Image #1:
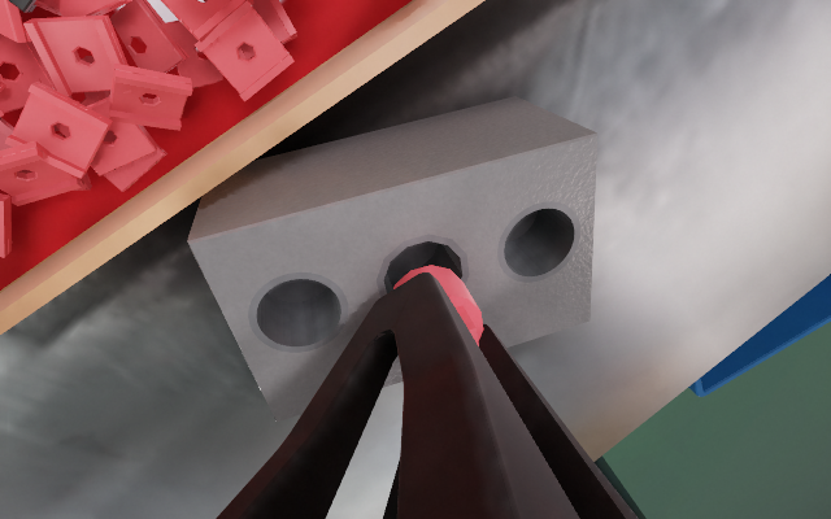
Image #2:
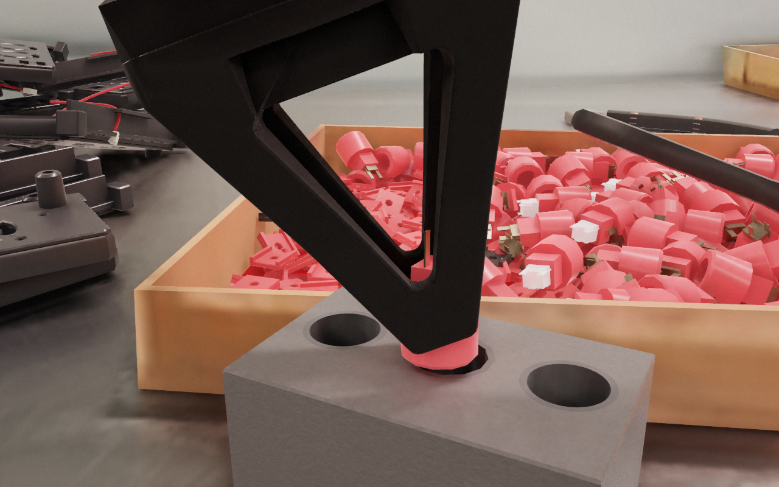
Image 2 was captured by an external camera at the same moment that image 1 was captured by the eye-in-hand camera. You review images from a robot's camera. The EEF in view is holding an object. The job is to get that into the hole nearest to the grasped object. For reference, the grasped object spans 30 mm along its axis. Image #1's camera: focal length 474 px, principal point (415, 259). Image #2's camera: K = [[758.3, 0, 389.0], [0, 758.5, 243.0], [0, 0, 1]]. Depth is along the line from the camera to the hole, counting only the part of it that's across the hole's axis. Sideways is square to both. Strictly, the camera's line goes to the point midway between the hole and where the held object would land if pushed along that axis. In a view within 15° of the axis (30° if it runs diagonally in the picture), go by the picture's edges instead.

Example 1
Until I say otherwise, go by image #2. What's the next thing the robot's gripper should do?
Tilt the object's rear end 5° nearer to the camera, pivoting on its leading end. Move the object 2.3 mm to the right and 3.6 mm further from the camera. Then push it straight in.
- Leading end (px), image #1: (426, 298)
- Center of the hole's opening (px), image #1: (424, 277)
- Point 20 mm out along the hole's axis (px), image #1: (453, 333)
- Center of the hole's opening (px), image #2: (448, 354)
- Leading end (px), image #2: (438, 354)
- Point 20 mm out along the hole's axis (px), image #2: (450, 275)
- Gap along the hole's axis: 2.0 mm
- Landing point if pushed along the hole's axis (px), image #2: (438, 362)
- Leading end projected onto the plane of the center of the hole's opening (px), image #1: (424, 293)

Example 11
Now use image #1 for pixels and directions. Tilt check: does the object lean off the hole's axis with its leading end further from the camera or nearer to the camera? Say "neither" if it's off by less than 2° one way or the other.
Further
